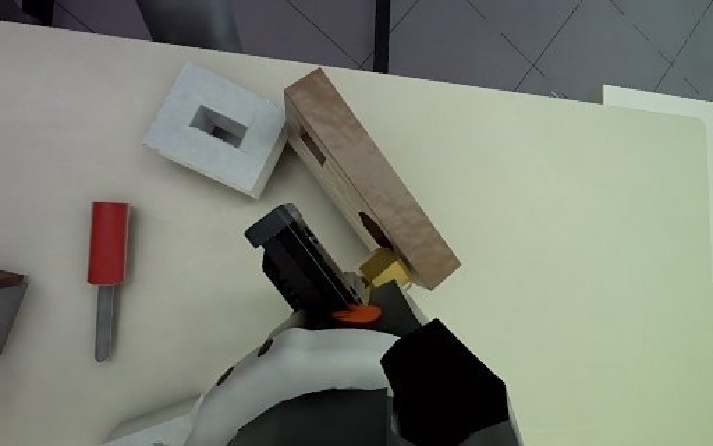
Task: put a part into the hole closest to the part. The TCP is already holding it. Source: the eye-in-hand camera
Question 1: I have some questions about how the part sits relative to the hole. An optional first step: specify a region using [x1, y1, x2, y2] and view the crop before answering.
[310, 170, 520, 380]
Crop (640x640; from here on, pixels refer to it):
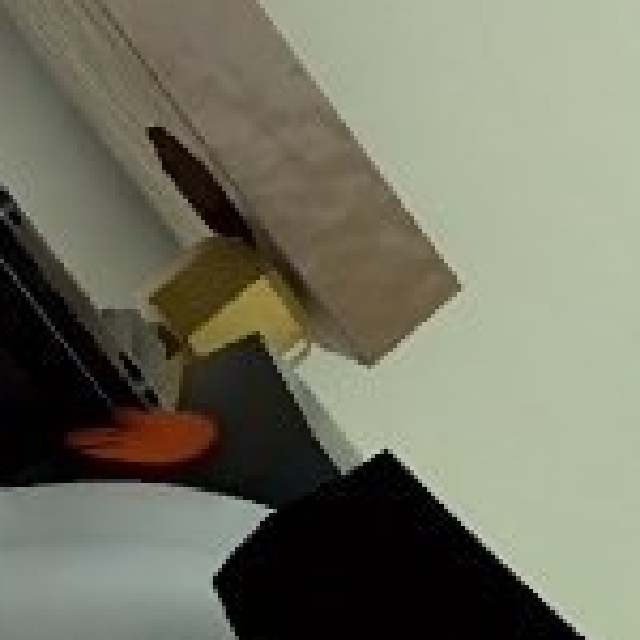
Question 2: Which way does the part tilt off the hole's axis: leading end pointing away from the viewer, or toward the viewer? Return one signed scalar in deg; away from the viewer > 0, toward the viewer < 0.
2
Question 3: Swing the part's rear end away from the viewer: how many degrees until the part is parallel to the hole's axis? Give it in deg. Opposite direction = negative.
2
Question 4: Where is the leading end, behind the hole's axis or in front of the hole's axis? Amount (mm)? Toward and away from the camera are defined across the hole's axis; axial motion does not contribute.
Unclear from this view: somewhere between 13 mm in front and 2 mm behind. I'd look again from closer, or from another side.
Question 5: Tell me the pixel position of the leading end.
[267, 284]
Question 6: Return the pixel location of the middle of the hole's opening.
[202, 194]
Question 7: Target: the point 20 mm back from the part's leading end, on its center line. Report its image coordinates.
[182, 355]
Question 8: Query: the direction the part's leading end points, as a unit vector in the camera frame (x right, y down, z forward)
[0.78, -0.60, 0.21]
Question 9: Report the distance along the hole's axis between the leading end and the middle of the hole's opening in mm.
2 mm
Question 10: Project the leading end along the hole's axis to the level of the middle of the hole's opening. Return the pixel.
[276, 277]
